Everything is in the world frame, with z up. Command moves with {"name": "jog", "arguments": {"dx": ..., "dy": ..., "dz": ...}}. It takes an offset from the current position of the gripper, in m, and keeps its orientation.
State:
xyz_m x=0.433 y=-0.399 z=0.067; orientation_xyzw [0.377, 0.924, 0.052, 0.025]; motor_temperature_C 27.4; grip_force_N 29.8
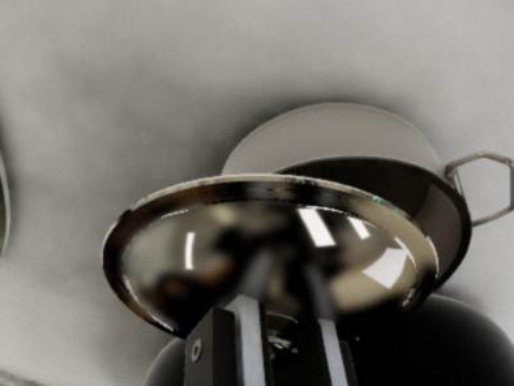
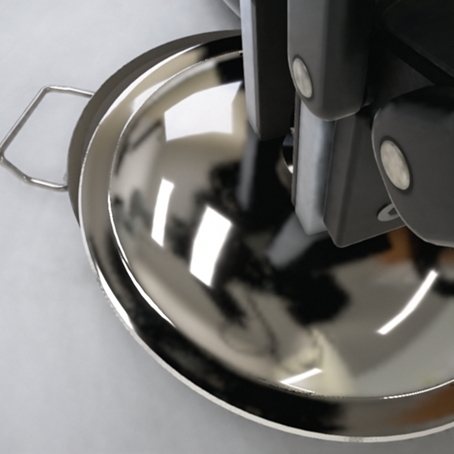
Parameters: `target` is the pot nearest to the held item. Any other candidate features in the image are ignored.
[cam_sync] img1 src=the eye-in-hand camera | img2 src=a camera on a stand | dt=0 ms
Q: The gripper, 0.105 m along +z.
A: {"name": "jog", "arguments": {"dx": 0.000, "dy": 0.000, "dz": 0.105}}
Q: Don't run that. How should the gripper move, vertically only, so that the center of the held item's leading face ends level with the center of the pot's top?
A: {"name": "jog", "arguments": {"dx": 0.000, "dy": 0.000, "dz": -0.016}}
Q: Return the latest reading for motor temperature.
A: 27.4 C
